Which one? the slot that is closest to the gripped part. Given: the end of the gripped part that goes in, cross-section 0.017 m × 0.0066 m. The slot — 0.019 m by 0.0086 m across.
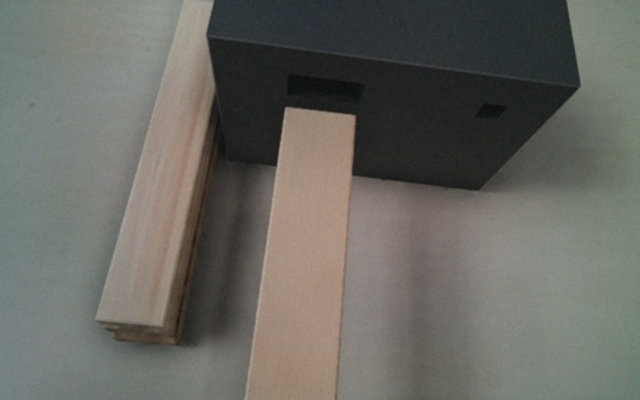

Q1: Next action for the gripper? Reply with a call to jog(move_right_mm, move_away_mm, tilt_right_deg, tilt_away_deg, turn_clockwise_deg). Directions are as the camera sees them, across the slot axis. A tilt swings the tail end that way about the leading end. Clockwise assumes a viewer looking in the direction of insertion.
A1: jog(0.5, -0.1, 0, -1, 1)
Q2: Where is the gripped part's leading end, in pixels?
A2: x=320, y=117
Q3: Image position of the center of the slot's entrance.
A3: x=324, y=89
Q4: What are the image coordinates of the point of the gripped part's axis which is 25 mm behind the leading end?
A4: x=310, y=212
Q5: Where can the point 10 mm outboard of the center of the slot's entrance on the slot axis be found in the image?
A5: x=321, y=123
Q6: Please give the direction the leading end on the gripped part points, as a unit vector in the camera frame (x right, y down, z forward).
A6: [0.09, -0.91, 0.39]
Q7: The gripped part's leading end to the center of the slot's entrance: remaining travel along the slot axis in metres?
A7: 0.008 m
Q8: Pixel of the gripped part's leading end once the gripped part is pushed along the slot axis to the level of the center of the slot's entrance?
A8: x=322, y=89
